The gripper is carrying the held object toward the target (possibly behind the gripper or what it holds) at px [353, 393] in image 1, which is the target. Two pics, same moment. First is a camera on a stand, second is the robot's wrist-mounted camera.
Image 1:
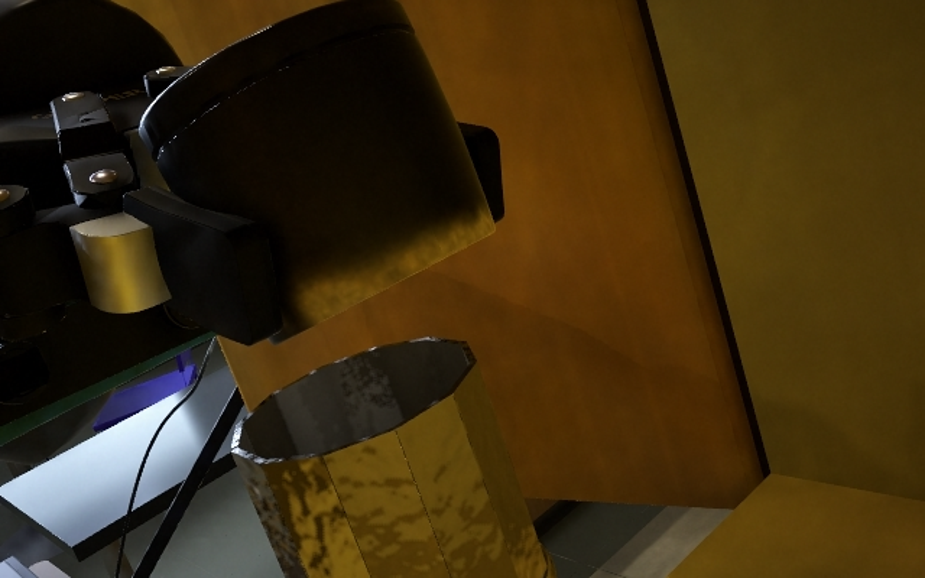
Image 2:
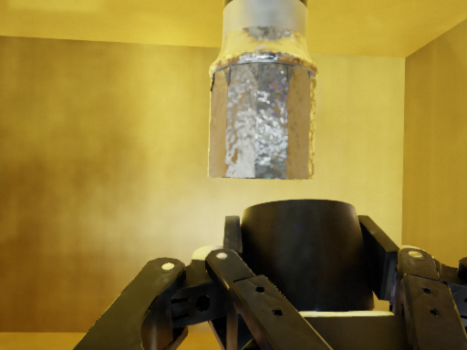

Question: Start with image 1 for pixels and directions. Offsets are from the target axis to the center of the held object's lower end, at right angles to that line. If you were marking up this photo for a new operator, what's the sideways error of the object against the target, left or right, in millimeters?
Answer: Right, 13 mm

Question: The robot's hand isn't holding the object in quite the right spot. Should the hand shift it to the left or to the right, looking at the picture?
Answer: It should shift it to the left.

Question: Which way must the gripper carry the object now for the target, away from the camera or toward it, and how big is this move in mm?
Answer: Toward the camera, 12 mm.

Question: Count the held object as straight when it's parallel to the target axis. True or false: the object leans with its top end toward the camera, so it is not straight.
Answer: False

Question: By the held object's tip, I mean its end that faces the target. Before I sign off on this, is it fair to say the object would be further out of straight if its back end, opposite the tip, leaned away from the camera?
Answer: Yes

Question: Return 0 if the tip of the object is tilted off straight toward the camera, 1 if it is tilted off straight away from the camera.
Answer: 0

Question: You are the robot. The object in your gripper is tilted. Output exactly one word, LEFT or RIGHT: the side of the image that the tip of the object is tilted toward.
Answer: RIGHT
